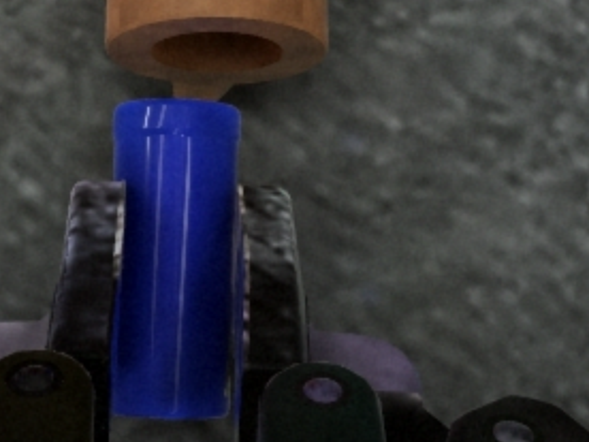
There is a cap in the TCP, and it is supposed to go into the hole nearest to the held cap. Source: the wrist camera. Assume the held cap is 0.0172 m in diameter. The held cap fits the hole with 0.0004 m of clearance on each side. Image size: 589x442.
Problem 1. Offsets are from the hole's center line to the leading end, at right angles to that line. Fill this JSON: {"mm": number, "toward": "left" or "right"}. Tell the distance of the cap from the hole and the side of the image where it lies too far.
{"mm": 5.2, "toward": "left"}
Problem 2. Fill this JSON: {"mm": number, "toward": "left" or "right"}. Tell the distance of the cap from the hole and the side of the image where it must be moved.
{"mm": 5.2, "toward": "right"}
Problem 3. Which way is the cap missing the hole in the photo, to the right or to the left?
It's missing it to the left.
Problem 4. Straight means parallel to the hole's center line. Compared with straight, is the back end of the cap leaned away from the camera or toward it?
Away from the camera
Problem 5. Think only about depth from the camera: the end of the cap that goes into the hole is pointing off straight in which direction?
Toward the camera
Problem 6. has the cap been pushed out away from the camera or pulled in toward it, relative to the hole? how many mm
pushed out away from the camera, 2.0 mm
